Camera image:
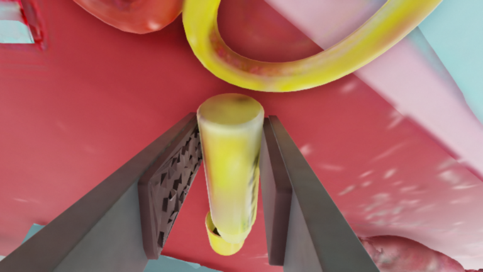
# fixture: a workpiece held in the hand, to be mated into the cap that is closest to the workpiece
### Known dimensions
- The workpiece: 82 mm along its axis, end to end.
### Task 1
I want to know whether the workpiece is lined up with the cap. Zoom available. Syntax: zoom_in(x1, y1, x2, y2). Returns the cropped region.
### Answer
zoom_in(150, 102, 320, 272)
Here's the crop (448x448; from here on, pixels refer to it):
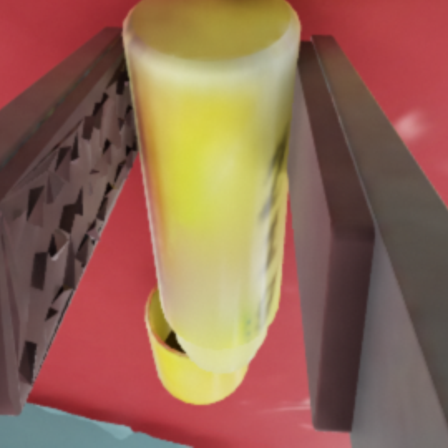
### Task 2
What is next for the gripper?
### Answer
Swing the workpiece's tail end 4 degrees towards the camera, pivoting on its leading end. Move the workpiece 5 mm left and 7 mm away from the camera. Then guide it straight in.
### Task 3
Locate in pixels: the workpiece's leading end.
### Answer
[221, 335]
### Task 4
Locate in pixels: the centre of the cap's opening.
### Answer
[197, 308]
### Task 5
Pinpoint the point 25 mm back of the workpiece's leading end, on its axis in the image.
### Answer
[219, 267]
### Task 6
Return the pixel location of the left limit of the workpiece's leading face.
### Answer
[182, 339]
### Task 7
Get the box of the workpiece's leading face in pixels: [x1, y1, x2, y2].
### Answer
[182, 300, 260, 373]
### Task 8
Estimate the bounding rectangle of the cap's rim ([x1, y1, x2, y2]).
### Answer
[151, 268, 242, 354]
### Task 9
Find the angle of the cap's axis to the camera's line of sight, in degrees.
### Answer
28
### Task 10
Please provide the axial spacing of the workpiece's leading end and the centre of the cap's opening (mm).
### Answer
1
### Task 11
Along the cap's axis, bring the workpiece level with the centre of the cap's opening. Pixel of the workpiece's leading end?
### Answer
[221, 337]
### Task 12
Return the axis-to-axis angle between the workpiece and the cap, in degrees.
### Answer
4
